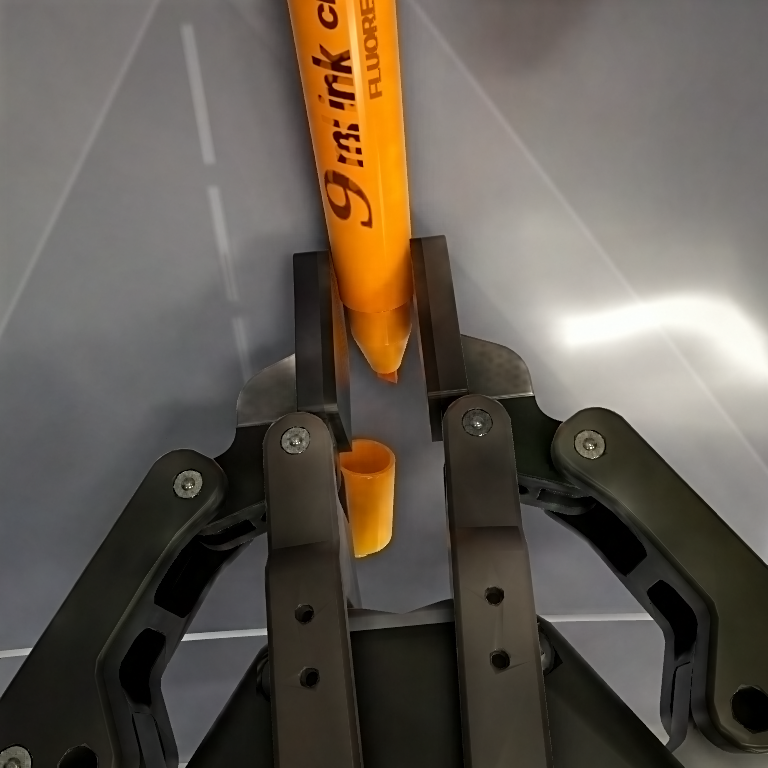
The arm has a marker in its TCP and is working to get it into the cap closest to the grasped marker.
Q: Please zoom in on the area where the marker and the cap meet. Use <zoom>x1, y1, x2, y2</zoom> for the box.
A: <zoom>300, 230, 600, 530</zoom>
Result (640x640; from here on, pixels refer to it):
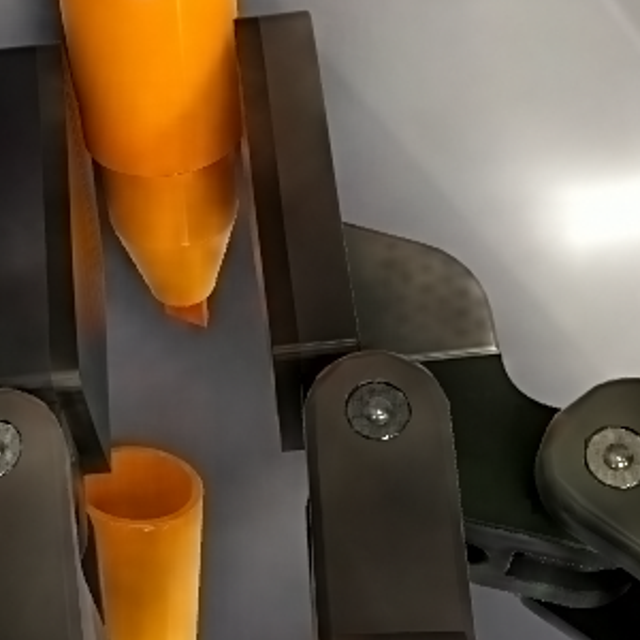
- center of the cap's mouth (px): x=135, y=484
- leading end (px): x=192, y=321
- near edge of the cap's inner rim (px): x=131, y=520
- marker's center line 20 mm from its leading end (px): x=175, y=178
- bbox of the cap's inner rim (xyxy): [78, 450, 193, 520]
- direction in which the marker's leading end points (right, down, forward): [0.10, 0.75, 0.65]
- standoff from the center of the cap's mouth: 19.5 mm
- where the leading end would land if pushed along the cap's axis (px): x=179, y=460
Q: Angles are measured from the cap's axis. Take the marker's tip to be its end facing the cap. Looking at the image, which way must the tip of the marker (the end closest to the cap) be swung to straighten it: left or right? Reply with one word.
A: left
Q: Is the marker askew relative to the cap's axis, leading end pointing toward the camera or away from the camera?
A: away
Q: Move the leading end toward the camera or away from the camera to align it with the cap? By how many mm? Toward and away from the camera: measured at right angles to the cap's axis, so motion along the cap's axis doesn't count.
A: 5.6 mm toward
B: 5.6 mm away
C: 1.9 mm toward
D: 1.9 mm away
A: A
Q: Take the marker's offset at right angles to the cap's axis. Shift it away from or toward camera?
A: Toward
